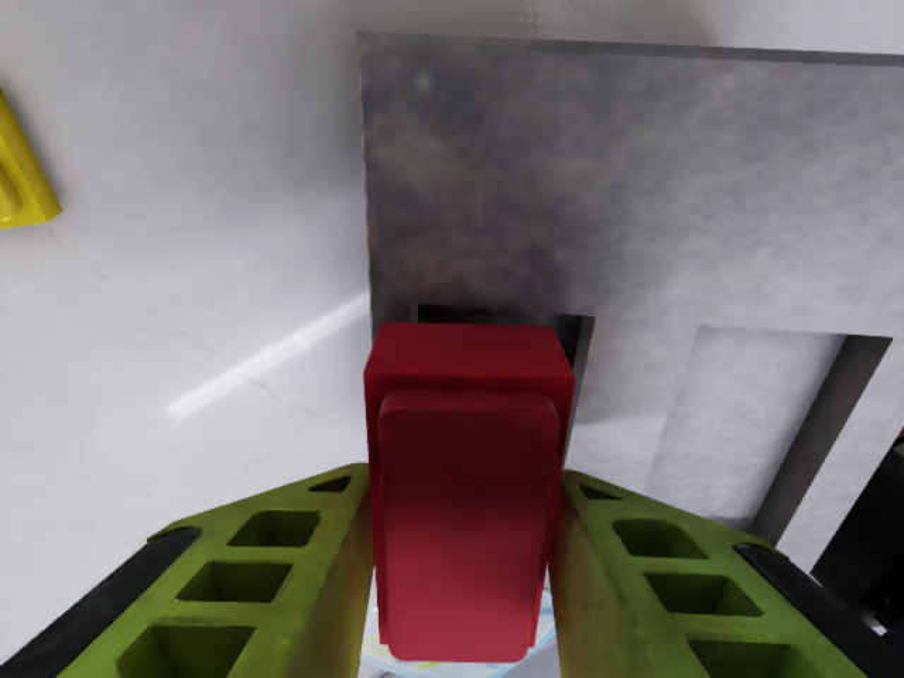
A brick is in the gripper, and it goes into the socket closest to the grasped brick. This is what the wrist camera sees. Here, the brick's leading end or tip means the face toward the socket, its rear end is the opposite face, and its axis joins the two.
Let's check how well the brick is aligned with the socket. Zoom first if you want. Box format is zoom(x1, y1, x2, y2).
zoom(210, 120, 720, 630)
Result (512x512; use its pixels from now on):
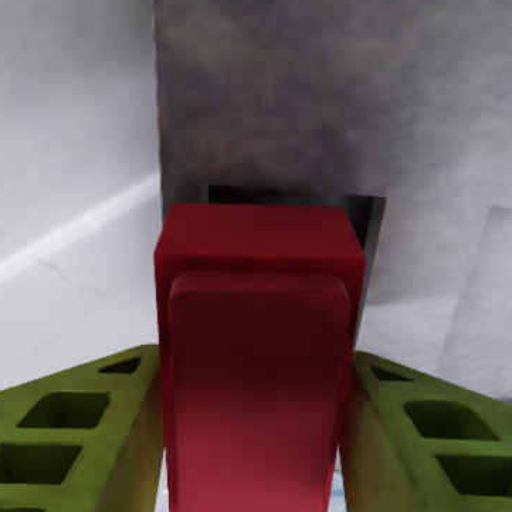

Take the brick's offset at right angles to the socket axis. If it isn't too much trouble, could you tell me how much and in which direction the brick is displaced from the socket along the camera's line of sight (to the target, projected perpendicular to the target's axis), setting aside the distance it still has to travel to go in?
2.3 mm toward the camera

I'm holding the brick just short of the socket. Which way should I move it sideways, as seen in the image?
Right.

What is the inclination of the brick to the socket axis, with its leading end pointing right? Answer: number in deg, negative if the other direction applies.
-4

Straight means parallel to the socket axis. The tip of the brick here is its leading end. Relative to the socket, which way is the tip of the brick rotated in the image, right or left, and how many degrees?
Left, 4 degrees

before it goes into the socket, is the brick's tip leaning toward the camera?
no

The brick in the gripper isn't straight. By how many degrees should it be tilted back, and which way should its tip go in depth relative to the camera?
4°, tip toward the camera

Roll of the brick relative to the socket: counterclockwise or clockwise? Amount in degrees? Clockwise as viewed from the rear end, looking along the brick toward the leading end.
Counterclockwise, 1 degree

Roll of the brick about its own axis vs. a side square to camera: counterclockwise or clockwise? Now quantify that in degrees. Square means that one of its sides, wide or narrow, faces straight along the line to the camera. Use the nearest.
Clockwise, 3 degrees
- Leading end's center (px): (251,343)
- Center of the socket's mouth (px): (279,324)
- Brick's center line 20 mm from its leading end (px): (253,418)
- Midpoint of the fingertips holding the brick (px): (252,361)
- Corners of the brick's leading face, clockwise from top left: (170,202), (343,206), (313,450), (180,447)
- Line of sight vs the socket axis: 41 degrees
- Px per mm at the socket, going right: 4.4

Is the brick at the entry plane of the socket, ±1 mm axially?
No
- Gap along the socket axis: 9.1 mm
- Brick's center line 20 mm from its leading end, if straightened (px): (244,423)
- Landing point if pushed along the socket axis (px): (254,314)
